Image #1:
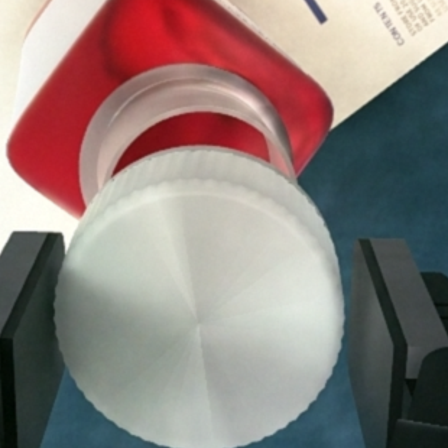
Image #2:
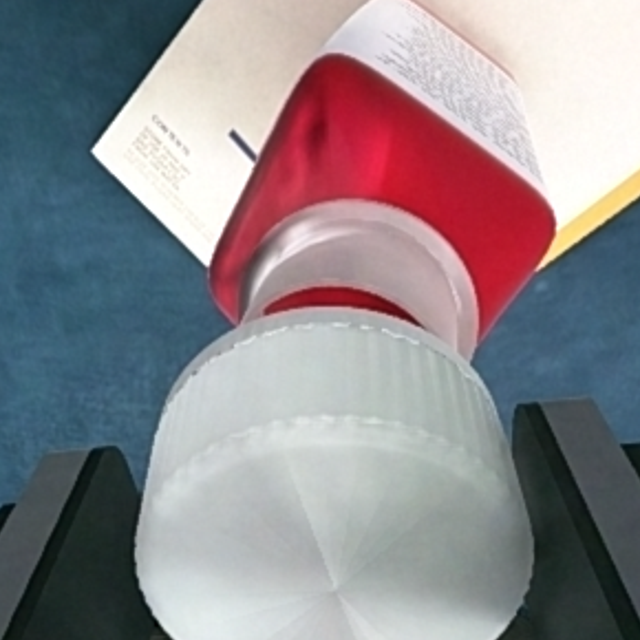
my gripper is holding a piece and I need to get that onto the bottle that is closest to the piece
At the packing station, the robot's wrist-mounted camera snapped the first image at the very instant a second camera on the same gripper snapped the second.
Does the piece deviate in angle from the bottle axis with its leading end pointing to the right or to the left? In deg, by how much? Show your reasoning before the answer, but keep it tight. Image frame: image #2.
Leading end at (330, 463)
10 mm back along its center line: (331, 520)
If it were straight, that would be at (316, 518)
The difference has a component of 15.2 px to the right
At about 9.15 px/mm, that's 15.2 / 9.15 = 1.7 mm
Its rear end leans asin(1.7 / 10) = 10° that way, so its leading end points to the left
Answer: Left, 10°
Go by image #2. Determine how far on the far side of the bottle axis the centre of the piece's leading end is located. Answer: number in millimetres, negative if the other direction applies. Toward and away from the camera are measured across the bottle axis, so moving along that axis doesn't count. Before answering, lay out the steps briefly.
Image #2: leading end at (330, 463), bottle at (339, 390)
Image #1: leading end at (203, 275), bottle at (201, 203)
Let g be the gap along the axis, d the offset away from image #2's camera, and s the offset to the right in image #2
s ≈ 1.2 mm
In image #2 it looks 8.6 mm out along the axis: 0.54 g + 0.84 d - 0.01 s = 8.6
In image #1 it looks 10.3 mm out along the axis: 0.34 g - 0.71 d - 0.61 s = 10.3
Solving: g = 23.0 mm, d = -4.5 mm
Answer: -4.5
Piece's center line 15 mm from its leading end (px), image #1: (200, 313)
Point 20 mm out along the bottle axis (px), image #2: (317, 474)
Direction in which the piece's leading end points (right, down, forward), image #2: [0.00, -0.64, 0.77]
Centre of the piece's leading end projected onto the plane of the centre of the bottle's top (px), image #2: (354, 367)
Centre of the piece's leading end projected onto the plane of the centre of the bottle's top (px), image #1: (186, 225)
